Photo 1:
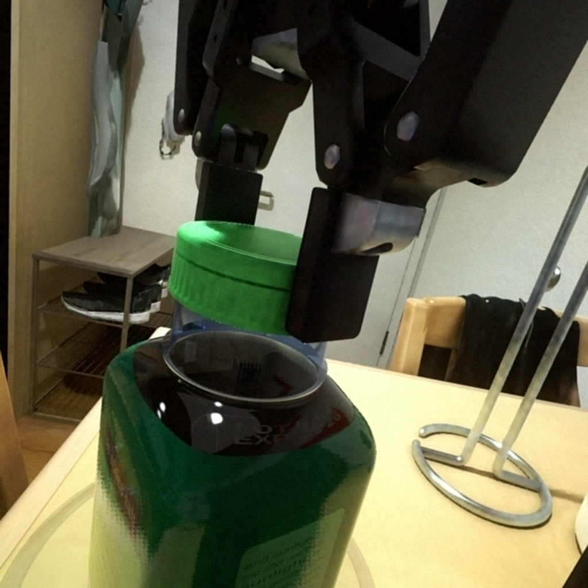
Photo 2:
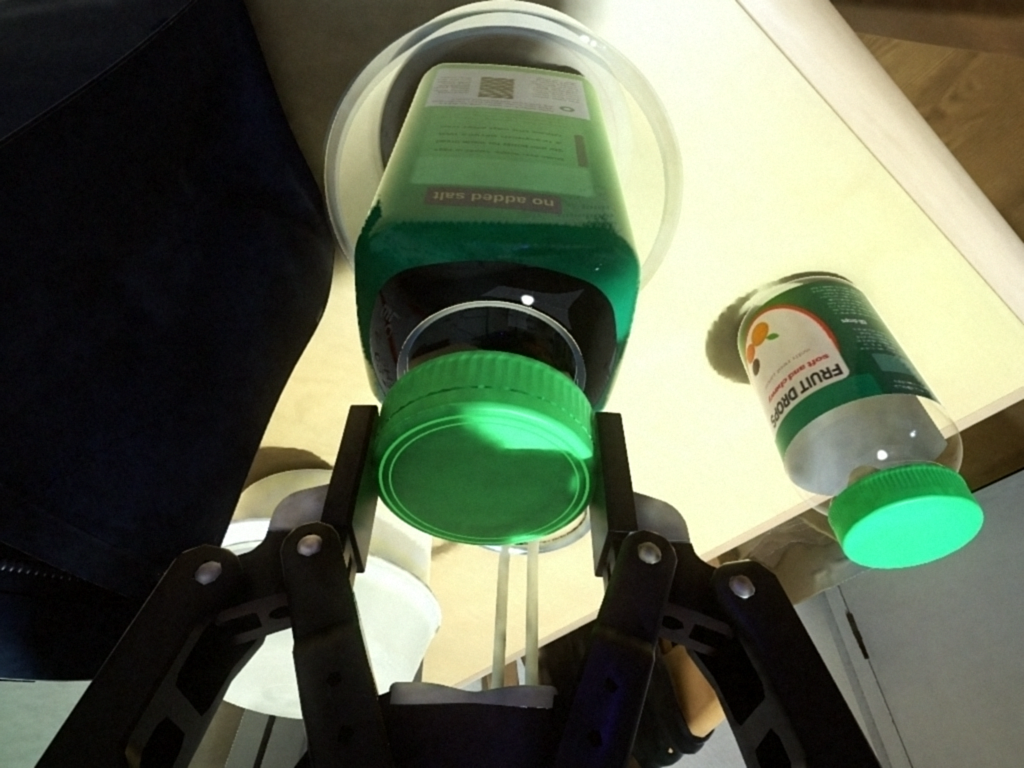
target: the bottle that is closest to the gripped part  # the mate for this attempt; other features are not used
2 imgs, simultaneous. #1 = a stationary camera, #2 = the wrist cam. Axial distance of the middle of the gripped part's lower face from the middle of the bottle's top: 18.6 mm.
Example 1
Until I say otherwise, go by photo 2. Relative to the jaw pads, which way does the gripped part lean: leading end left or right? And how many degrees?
right, 1 degree
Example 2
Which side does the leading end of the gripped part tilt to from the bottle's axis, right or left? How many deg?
0 degrees
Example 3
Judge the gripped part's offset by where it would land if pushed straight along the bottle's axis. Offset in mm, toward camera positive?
-1.0 mm
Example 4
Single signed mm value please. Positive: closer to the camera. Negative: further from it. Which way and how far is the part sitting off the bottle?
-1.0
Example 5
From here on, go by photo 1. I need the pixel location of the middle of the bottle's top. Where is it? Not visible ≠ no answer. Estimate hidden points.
(247, 348)
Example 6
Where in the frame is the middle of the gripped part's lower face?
(261, 297)
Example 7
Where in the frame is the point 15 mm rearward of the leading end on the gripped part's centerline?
(270, 253)
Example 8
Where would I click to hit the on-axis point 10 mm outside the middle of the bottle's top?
(253, 321)
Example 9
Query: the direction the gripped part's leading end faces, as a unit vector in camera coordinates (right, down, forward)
[-0.21, 0.93, 0.29]
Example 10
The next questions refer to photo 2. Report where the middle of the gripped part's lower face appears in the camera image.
(487, 431)
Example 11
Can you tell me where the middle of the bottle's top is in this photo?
(491, 382)
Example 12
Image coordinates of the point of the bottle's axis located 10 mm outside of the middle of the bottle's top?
(489, 406)
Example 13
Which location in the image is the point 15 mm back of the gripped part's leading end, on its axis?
(484, 475)
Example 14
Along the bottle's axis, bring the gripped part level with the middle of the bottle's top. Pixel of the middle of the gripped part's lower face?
(490, 385)
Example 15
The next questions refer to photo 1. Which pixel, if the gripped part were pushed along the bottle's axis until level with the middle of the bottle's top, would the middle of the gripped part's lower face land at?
(250, 348)
